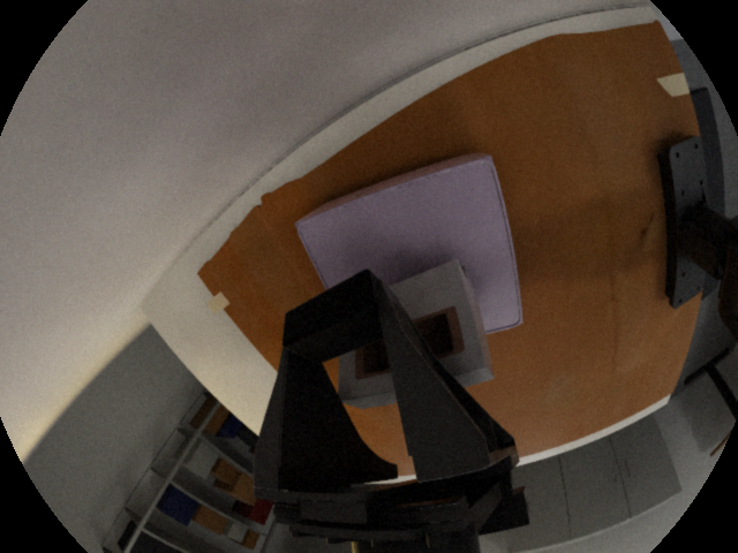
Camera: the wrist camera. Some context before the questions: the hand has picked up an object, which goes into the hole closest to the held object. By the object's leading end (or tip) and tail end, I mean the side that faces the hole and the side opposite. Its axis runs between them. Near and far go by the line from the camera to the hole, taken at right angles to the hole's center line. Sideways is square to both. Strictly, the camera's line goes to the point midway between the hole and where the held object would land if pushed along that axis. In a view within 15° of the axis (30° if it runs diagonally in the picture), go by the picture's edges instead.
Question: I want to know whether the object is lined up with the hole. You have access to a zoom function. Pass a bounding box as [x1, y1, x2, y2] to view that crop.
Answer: [300, 240, 510, 450]
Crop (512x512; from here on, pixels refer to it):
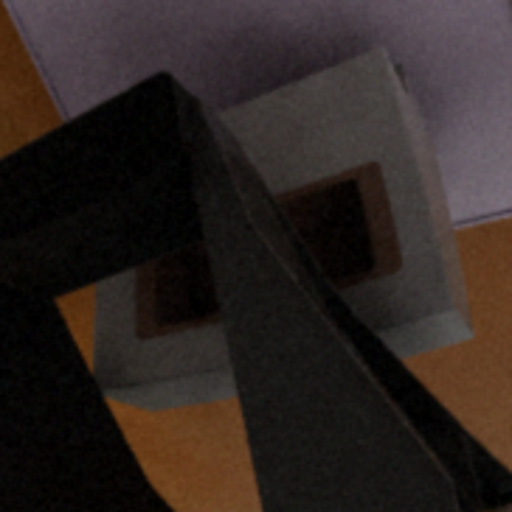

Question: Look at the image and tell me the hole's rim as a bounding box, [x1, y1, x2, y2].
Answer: [154, 176, 375, 328]

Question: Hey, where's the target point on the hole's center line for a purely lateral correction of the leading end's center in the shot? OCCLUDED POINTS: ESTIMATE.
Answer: (194, 209)

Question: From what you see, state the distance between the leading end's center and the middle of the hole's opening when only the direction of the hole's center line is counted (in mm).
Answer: 25.9

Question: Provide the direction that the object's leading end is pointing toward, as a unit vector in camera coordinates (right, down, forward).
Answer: [0.55, 0.53, 0.65]

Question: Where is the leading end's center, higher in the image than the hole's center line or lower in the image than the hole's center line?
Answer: Lower

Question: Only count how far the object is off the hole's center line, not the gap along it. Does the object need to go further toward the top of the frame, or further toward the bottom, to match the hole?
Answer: Further toward the top

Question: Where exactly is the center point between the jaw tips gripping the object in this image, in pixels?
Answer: (93, 167)

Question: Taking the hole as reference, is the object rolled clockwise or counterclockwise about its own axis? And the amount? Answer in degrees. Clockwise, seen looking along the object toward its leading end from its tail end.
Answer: 5° counterclockwise

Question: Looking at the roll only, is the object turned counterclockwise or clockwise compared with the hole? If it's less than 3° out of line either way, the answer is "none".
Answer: Counterclockwise

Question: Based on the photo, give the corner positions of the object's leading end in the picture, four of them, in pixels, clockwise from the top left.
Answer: (44, 227), (238, 136), (256, 221), (44, 305)

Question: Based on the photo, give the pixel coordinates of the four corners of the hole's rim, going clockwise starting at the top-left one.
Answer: (154, 244), (357, 176), (375, 267), (155, 328)

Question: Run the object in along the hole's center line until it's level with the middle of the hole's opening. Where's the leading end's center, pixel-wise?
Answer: (202, 269)

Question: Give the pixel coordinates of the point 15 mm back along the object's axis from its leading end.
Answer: (90, 194)

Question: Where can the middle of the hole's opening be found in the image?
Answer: (254, 256)

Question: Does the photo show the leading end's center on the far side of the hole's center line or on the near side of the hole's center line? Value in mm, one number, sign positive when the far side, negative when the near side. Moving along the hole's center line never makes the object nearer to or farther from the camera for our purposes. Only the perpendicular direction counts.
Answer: 9.5

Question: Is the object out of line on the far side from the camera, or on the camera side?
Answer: On the far side from the camera, 9.5 mm.

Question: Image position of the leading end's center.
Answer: (137, 225)
